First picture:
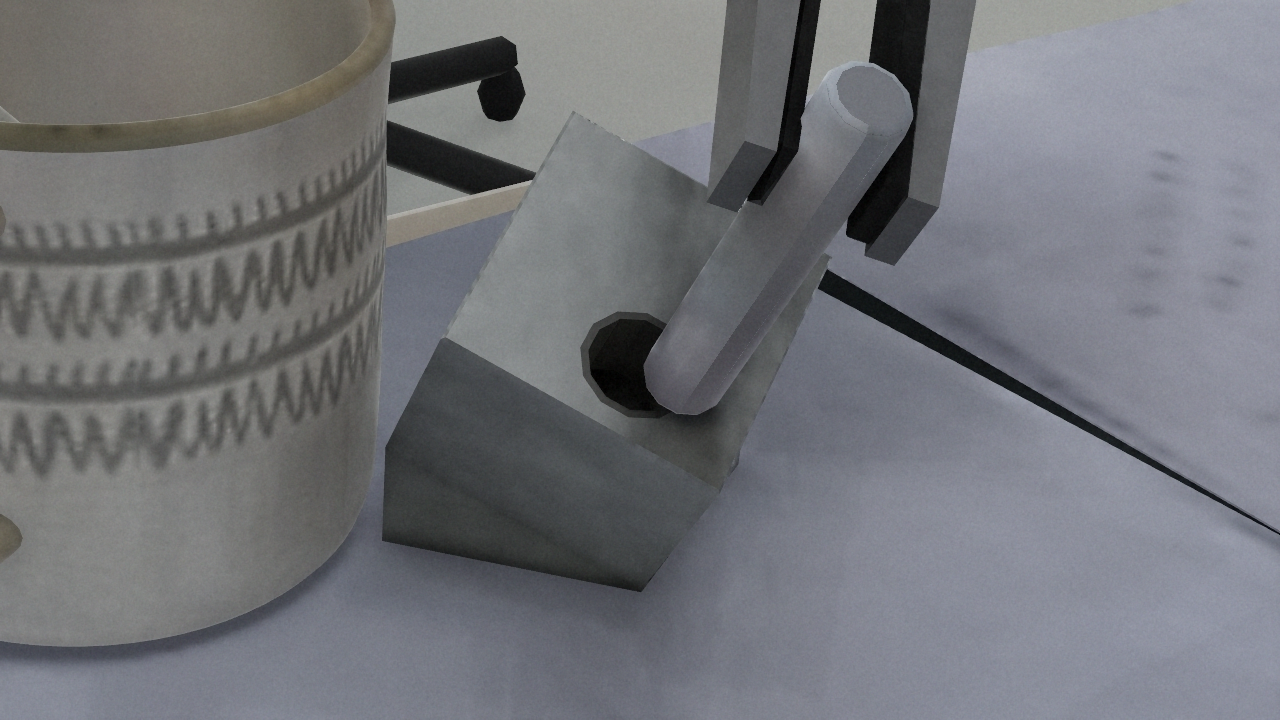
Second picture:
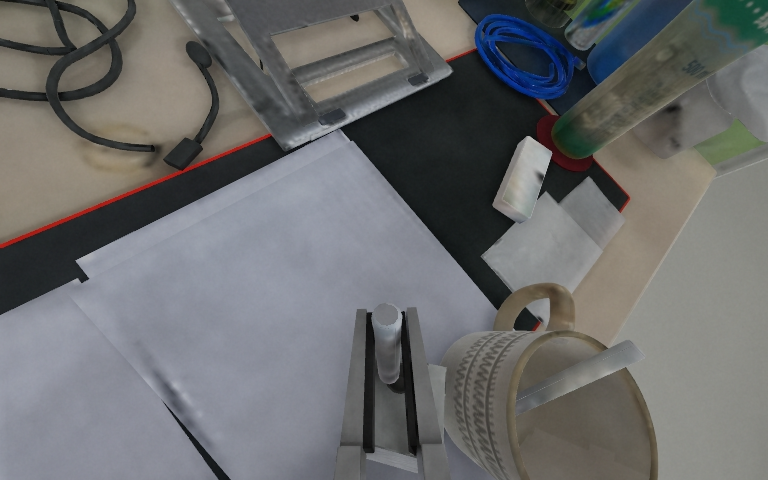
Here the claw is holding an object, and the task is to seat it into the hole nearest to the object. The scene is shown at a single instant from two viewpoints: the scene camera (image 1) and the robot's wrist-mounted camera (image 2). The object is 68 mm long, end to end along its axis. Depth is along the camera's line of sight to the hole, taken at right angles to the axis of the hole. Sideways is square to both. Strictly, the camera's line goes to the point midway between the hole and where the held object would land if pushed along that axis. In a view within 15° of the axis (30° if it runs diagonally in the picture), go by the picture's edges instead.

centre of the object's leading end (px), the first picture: (680, 382)
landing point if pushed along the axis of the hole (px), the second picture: (389, 374)
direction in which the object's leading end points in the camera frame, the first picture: [-0.32, 0.51, 0.80]
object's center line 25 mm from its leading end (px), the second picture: (388, 356)
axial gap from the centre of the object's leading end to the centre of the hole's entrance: 1.7 mm
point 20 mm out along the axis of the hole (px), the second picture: (400, 361)
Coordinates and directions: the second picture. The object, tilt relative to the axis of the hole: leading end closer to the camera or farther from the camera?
farther
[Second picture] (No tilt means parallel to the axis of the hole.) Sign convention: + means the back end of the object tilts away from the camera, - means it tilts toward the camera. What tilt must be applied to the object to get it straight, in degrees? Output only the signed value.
+5
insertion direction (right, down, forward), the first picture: [-0.30, 0.44, 0.85]
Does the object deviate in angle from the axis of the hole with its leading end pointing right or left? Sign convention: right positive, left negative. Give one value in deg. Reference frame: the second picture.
0
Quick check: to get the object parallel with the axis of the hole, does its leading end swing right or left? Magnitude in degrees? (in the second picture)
0°
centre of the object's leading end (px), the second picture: (389, 373)
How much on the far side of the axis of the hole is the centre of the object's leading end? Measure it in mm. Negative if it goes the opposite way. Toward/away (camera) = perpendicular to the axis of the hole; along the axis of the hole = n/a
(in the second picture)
+1.3
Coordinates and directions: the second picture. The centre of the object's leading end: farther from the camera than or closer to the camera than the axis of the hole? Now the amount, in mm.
1.3 mm farther
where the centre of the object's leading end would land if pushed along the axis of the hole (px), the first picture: (676, 387)
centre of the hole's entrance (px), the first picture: (638, 364)
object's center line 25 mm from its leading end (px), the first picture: (743, 287)
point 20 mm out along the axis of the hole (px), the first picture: (682, 298)
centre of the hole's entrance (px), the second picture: (399, 377)
